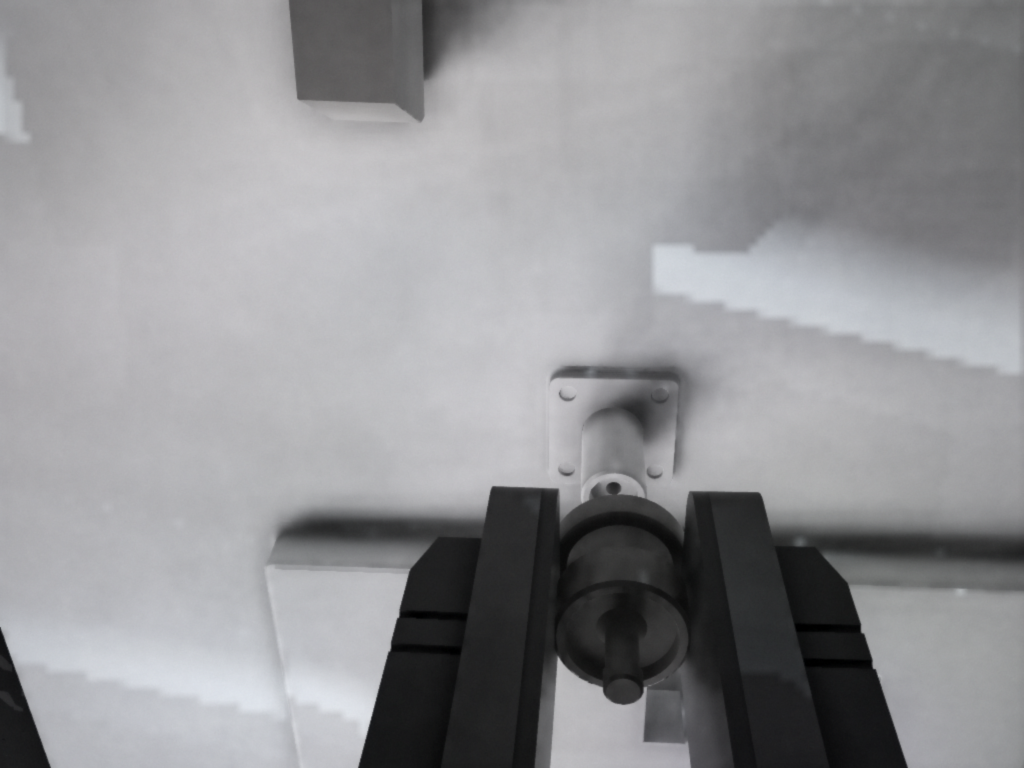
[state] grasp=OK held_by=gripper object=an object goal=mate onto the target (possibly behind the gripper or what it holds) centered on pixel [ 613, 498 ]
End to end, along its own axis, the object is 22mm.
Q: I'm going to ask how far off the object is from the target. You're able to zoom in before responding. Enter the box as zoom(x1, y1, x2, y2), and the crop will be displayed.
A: zoom(420, 298, 890, 768)
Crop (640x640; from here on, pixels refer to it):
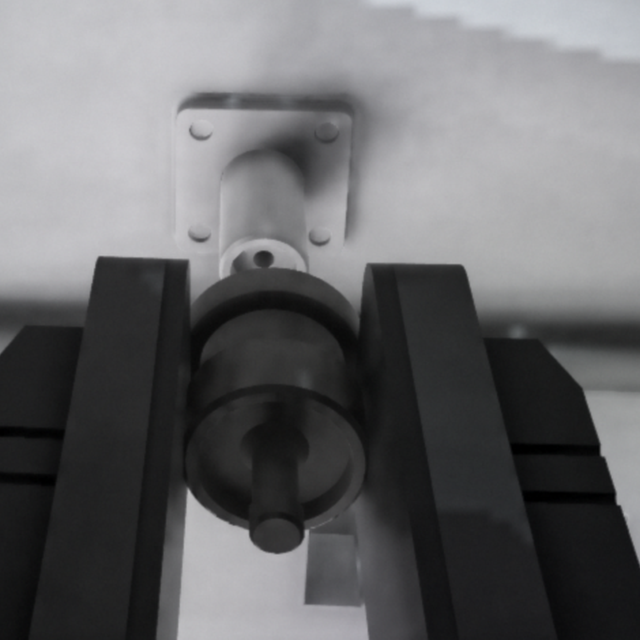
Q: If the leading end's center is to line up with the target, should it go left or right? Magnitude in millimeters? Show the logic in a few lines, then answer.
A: Leading end at (271, 341), target at (263, 273)
Gap along the axis ≈ 15.0 mm
Pushed straight on, it lands at (268, 234)
Its miss has a component of 5.4 px right
Scale that way ≈ 11.01 px/mm
Offset = 5.4 / 11.01 = 0.5 mm
=> Left, 0.5 mm
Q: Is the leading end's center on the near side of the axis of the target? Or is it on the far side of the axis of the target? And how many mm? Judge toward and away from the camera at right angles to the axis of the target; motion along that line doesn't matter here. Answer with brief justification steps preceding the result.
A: Leading end at (271, 341), target at (263, 273)
Gap along the axis ≈ 15.0 mm
Pushed straight on, it lands at (268, 234)
Its miss has a component of 38.3 px to the near side
Scale that way ≈ 8.95 px/mm
Offset = 38.3 / 8.95 = 4.3 mm
=> Near side, 4.3 mm
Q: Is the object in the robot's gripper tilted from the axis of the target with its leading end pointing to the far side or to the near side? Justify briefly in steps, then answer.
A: If it were straight, the object would be seen about 39° from end-on
It's seen about 35° from end-on
Its back end leans 39 - 35 = 4° to the near side, so its leading end points to the far side
=> Far side
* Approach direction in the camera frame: [0.07, -0.50, 0.86]
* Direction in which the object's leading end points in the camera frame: [0.08, -0.44, 0.89]
